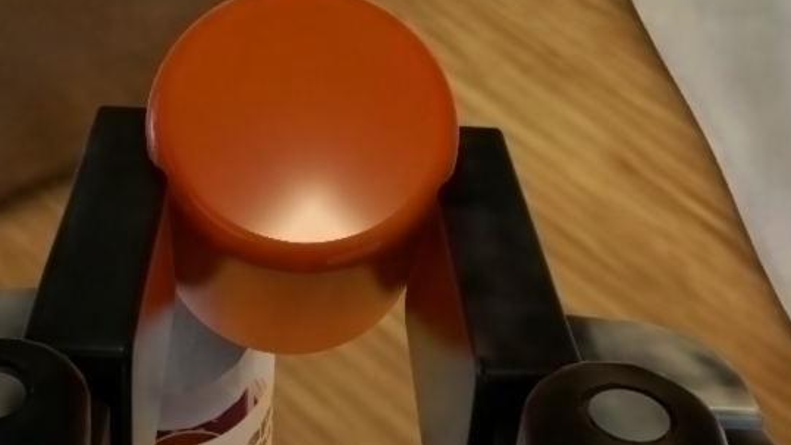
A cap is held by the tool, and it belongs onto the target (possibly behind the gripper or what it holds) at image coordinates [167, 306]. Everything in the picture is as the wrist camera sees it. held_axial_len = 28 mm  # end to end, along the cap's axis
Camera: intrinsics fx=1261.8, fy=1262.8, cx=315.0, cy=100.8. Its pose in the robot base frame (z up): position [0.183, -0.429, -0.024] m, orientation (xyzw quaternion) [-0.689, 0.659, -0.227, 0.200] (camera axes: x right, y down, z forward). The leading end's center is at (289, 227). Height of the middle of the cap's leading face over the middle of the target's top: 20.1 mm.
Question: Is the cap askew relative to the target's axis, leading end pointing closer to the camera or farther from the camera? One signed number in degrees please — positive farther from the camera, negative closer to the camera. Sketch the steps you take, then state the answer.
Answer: Leading end at (289, 227)
20 mm back along its center line: (300, 152)
If it were straight, that would be at (296, 116)
The difference has a component of 33.8 px closer to the camera
At about 9.44 px/mm, that's 33.8 / 9.44 = 3.6 mm
Its top leans asin(3.6 / 20) = 10° that way, so its leading end points farther from the camera
=> 10

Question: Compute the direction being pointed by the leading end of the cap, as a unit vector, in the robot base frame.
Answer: [0.18, 0.03, -0.98]

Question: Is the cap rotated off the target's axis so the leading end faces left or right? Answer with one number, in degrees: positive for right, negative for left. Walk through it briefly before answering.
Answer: Leading end at (289, 227)
20 mm back along its center line: (300, 152)
If it were straight, that would be at (296, 116)
The difference has a component of 2.2 px right
At about 11.28 px/mm, that's 2.2 / 11.28 = 0.2 mm
Its top leans asin(0.2 / 20) = 1° that way, so its leading end points left
=> -1

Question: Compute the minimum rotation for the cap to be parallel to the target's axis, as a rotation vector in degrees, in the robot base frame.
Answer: [-1, 10, 0]

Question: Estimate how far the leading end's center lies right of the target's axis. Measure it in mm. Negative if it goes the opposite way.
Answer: 13.3

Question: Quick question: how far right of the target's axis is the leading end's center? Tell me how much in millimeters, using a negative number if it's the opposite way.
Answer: 13.3

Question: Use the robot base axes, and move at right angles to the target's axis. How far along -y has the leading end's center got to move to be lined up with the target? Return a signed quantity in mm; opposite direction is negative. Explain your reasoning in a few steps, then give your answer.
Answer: Move right ≈ -13.3 mm, along [0.09, -1.00, 0.00]
Move farther from the camera ≈ 1.4 mm, along [1.00, 0.09, 0.00]
y: -13.3 × -1.0 + 1.4 × 0.09 = 13.4 mm
=> -13.4

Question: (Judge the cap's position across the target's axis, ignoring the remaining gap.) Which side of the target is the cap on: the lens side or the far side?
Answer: the lens side

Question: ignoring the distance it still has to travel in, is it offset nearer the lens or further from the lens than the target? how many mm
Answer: nearer the lens, 1.4 mm
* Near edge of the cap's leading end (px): (294, 356)
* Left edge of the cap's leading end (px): (158, 230)
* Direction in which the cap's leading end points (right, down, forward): [-0.07, 0.42, 0.91]
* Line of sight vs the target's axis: 26°
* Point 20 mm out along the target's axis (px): (158, 219)
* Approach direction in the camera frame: [-0.05, 0.57, 0.82]
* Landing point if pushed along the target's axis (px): (283, 313)
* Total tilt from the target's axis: 10°
